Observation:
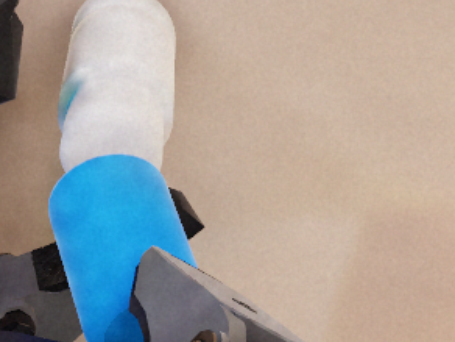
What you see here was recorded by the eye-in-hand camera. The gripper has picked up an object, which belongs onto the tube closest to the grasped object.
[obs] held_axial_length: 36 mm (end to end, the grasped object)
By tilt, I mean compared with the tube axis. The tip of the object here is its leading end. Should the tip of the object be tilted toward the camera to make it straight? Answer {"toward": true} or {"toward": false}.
{"toward": false}

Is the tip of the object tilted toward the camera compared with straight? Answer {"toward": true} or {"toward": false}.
{"toward": true}

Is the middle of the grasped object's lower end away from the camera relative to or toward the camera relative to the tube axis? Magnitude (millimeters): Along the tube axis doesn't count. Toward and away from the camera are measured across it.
1.7 mm away

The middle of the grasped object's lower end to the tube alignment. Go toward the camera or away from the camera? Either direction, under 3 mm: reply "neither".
neither

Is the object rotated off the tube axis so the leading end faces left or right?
Left

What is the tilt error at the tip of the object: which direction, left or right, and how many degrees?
Left, 17°
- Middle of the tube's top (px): (111, 158)
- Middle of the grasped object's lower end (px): (108, 200)
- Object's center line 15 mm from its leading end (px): (125, 251)
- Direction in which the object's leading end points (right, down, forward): [-0.30, -0.73, 0.61]
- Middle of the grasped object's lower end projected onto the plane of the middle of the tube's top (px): (111, 165)
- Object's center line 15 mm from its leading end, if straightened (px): (103, 243)
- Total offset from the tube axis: 1.7 mm
